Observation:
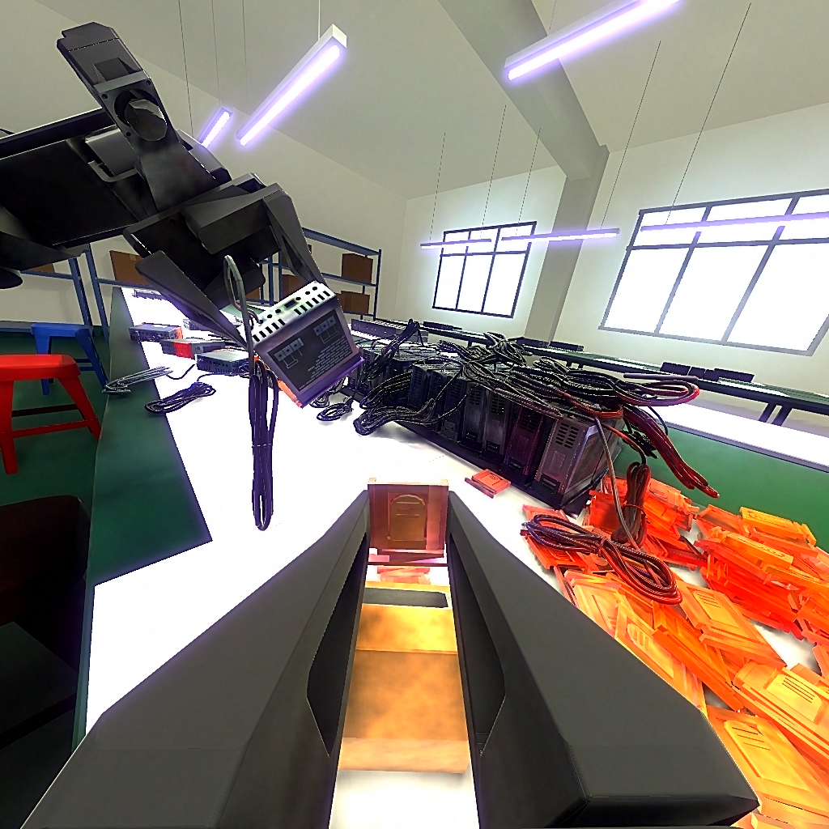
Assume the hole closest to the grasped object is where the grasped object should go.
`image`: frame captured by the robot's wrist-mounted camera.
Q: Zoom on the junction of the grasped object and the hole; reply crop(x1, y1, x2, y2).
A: crop(290, 440, 510, 660)
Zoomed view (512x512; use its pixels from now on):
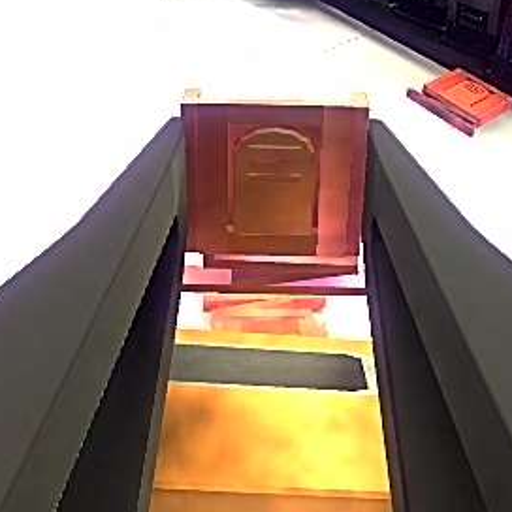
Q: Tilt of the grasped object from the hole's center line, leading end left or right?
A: right
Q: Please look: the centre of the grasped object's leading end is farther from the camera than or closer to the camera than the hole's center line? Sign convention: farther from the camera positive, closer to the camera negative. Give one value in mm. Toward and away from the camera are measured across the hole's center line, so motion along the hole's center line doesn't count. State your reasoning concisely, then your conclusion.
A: Leading end at [271, 285], hole at [259, 366]
Gap along the axis ≈ 14.6 mm
Pushed straight in, it lands at [262, 367]
Its miss has a component of 0.4 px closer to the camera
Scale that way ≈ 4.15 px/mm
Offset = 0.4 / 4.15 = 0.1 mm
Answer: -0.1
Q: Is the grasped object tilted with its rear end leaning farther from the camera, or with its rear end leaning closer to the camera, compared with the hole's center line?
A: closer
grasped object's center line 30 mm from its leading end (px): [274, 131]
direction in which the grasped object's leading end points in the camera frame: [-0.03, 0.96, 0.29]
